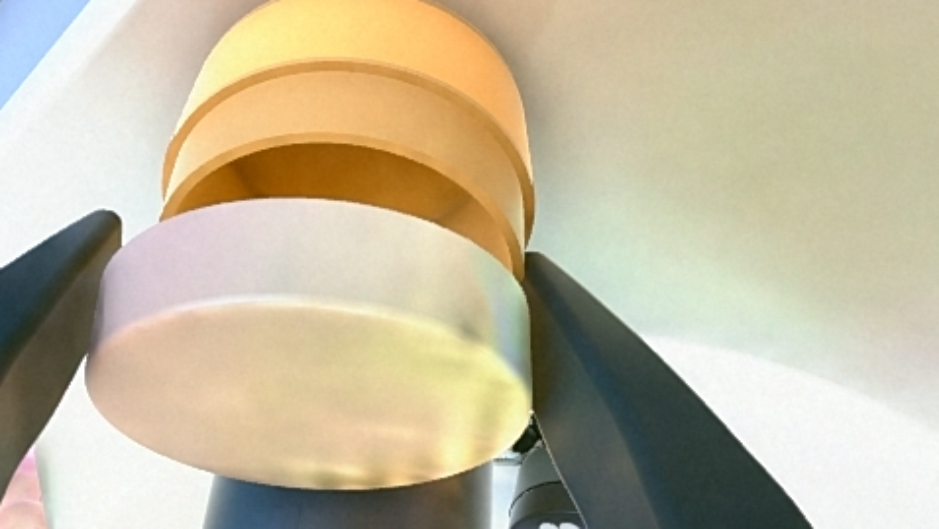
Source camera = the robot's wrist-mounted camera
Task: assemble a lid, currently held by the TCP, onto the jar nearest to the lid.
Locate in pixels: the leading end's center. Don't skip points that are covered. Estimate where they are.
(312, 321)

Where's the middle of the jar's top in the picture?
(336, 275)

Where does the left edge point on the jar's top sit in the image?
(153, 248)

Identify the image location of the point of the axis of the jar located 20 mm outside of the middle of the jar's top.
(323, 365)

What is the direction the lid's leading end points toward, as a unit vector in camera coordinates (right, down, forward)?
[0.07, -0.88, 0.47]

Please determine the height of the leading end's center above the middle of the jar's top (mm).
12 mm

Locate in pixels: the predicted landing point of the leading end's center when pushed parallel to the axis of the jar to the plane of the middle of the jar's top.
(320, 271)

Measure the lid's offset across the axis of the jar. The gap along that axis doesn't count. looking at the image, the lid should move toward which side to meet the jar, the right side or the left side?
the right side

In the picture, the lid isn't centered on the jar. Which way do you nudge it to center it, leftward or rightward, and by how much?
Rightward, 3 mm

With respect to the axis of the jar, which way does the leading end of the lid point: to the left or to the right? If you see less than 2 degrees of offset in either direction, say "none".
left

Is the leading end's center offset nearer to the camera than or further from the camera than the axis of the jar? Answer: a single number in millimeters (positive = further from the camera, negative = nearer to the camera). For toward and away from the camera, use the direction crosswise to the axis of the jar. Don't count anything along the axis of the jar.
-1

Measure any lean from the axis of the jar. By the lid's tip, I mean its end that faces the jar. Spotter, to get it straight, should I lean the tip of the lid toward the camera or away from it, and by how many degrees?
Away from the camera, 10°

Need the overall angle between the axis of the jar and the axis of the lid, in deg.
11 degrees

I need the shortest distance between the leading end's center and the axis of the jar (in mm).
3 mm
